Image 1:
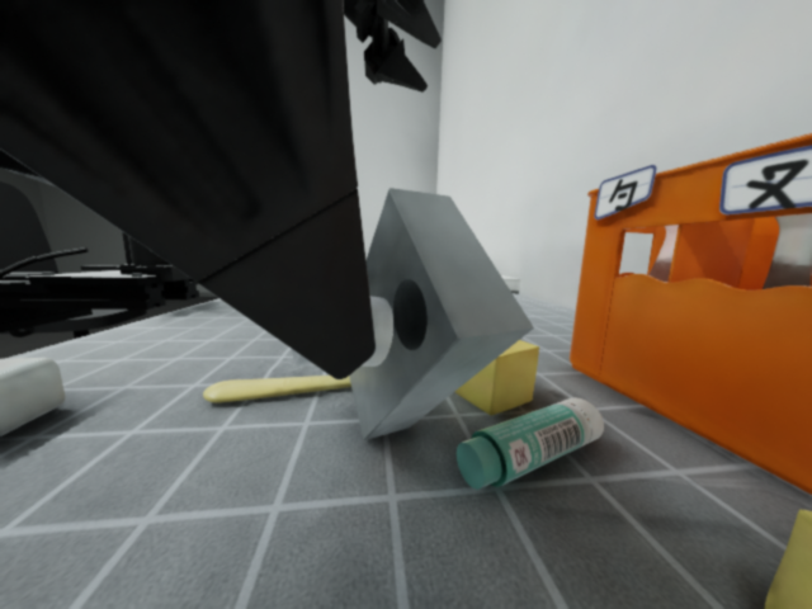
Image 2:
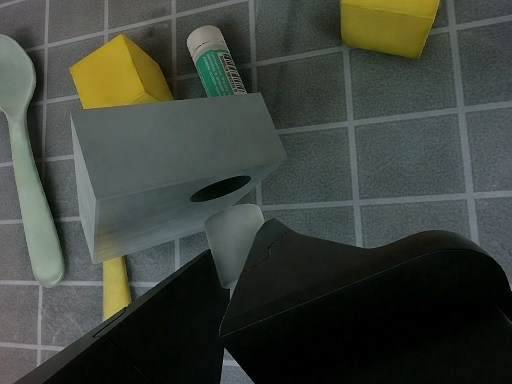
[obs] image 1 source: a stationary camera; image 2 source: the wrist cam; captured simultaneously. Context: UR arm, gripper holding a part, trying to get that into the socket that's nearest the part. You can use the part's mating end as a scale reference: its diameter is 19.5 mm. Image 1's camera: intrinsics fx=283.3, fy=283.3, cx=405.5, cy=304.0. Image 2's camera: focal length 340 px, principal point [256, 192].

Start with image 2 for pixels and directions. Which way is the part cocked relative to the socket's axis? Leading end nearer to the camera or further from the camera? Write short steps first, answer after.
If it were straight, the part would be seen about 82° from end-on
It's seen about 71° from end-on
Its back end leans 82 - 71 = 11° nearer to the camera, so its leading end points further from the camera
Final answer: further
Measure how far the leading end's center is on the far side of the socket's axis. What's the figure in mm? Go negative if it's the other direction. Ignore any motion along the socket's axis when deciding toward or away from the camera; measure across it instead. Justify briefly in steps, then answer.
Image 2: leading end at [231, 216], socket at [220, 189]
Image 1: leading end at [377, 331], socket at [408, 314]
Let g be the gap along the axis, d the offset away from image 2's camera, and s the offset to the right in image 2
s ≈ 0.3 mm
In image 2 it looks 9.8 mm out along the axis: 0.97 g + 0.23 d = 9.8
In image 1 it looks 4.0 mm across the axis (down is positive): 0.84 d + 0.54 s = 4.0
Solving: g = 9.0 mm, d = 4.6 mm
Final answer: 4.6
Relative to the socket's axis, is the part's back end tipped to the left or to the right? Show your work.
Leading end at [231, 216]
10 mm back along its center line: [240, 245]
If it were straight, that would be at [242, 245]
The difference has a component of 1.6 px to the left
At about 3.12 px/mm, that's 1.6 / 3.12 = 0.5 mm
Its back end leans asin(0.5 / 10) = 3° that way, so its leading end points to the right
Final answer: left
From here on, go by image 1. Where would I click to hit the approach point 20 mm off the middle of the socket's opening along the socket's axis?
[339, 320]
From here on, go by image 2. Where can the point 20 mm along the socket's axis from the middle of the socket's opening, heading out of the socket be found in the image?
[242, 248]
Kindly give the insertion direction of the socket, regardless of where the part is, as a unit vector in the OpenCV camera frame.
[-0.36, -0.91, 0.19]
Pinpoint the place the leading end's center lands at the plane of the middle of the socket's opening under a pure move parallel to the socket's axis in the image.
[222, 192]
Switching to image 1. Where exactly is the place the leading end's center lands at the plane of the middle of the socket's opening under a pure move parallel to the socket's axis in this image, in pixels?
[406, 328]
